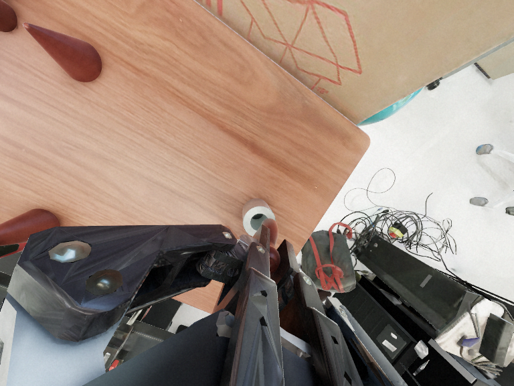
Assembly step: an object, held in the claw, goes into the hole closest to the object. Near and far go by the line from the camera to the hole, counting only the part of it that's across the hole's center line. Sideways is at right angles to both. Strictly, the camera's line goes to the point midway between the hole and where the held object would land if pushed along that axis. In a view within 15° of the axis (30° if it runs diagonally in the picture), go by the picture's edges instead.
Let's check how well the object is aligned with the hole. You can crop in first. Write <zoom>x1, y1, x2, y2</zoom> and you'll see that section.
<zoom>210, 190, 310, 290</zoom>
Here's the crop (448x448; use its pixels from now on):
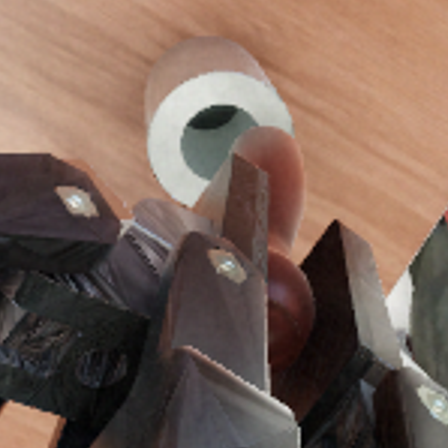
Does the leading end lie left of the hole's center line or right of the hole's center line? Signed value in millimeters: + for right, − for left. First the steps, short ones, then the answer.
Leading end at (265, 159), hole at (221, 143)
Gap along the axis ≈ 3.8 mm
Pushed straight in, it lands at (262, 153)
Its miss has a component of 34.4 px right
Scale that way ≈ 4.04 px/mm
Offset = 34.4 / 4.04 = 8.5 mm
=> 8.5
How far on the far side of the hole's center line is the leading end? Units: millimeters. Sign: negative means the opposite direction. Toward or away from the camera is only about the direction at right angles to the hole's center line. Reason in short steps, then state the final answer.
Leading end at (265, 159), hole at (221, 143)
Gap along the axis ≈ 3.8 mm
Pushed straight in, it lands at (262, 153)
Its miss has a component of 24.6 px away from the camera
Scale that way ≈ 3.8 px/mm
Offset = 24.6 / 3.8 = 6.5 mm
=> 6.5
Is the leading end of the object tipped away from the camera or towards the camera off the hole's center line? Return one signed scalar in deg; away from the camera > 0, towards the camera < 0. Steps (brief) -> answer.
Leading end at (265, 159)
10 mm back along its center line: (264, 175)
If it were straight, that would be at (273, 175)
The difference has a component of 3.6 px towards the camera
At about 4.06 px/mm, that's 3.6 / 4.06 = 0.9 mm
Its rear end leans asin(0.9 / 10) = 5° that way, so its leading end points away from the camera
=> 5
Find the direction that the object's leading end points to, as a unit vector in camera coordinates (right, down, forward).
[0.10, -0.15, 0.98]
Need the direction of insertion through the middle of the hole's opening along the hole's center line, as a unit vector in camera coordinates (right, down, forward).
[-0.10, -0.17, 0.98]
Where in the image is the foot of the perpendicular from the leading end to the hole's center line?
(223, 149)
